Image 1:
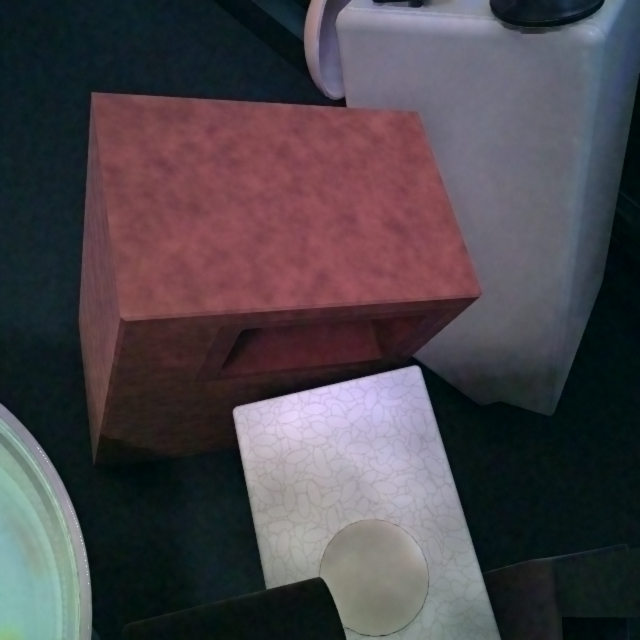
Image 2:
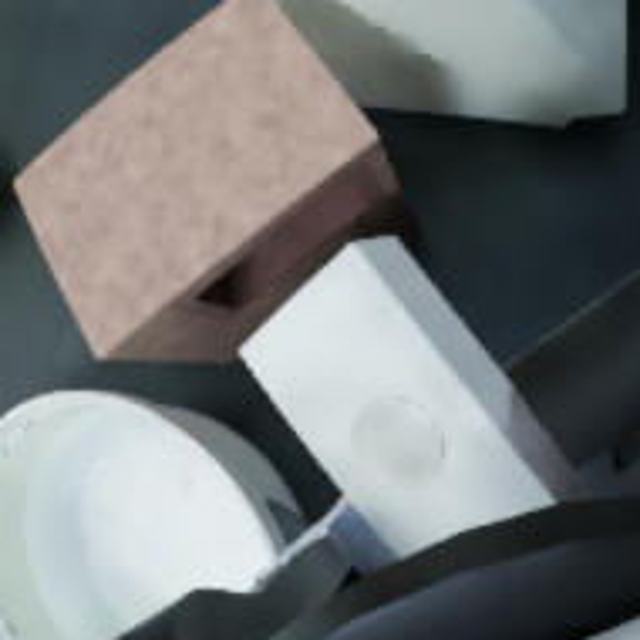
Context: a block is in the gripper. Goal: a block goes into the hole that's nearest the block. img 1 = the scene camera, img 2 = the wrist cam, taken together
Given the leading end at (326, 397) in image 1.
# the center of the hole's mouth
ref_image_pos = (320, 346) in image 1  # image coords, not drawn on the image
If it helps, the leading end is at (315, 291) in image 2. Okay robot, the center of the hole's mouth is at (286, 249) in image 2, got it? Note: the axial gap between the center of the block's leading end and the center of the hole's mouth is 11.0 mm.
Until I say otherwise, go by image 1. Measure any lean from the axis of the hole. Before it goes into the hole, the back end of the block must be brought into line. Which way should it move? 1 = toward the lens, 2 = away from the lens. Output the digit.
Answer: 1
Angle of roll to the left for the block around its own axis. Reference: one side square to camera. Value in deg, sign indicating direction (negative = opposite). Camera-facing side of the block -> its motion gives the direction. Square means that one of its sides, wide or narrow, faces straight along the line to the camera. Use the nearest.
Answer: -2.8
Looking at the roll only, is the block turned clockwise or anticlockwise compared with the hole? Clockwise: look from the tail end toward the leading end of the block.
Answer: Anticlockwise
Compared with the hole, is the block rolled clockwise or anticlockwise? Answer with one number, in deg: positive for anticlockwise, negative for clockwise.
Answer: +20.9
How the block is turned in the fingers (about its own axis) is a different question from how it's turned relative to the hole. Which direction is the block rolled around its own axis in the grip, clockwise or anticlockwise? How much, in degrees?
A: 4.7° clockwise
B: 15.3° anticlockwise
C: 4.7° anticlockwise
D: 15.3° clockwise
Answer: B
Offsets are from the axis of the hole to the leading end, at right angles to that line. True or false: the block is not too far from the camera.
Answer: False
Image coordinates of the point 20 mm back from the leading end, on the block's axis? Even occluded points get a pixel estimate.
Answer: (349, 491)
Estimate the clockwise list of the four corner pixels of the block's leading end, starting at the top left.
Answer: (230, 406), (420, 362), (408, 390), (244, 428)
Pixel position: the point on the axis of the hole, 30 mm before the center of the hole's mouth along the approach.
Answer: (354, 483)
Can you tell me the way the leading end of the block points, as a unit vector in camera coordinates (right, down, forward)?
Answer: [-0.23, -0.91, 0.34]
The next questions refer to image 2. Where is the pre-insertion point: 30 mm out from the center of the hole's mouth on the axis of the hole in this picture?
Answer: (365, 360)
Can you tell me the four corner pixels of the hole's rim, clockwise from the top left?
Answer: (192, 299), (349, 177), (369, 206), (236, 309)
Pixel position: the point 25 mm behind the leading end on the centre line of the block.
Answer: (383, 383)
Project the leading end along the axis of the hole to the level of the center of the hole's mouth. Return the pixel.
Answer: (287, 252)
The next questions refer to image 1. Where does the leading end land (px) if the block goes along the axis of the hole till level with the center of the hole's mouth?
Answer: (315, 350)
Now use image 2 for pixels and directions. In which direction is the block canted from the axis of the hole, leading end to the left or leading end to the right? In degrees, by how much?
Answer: 0.9° left
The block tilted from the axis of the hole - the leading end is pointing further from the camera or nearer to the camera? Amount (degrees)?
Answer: 1.5° nearer
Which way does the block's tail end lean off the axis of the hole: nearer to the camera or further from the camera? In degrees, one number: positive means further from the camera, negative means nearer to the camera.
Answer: +1.5
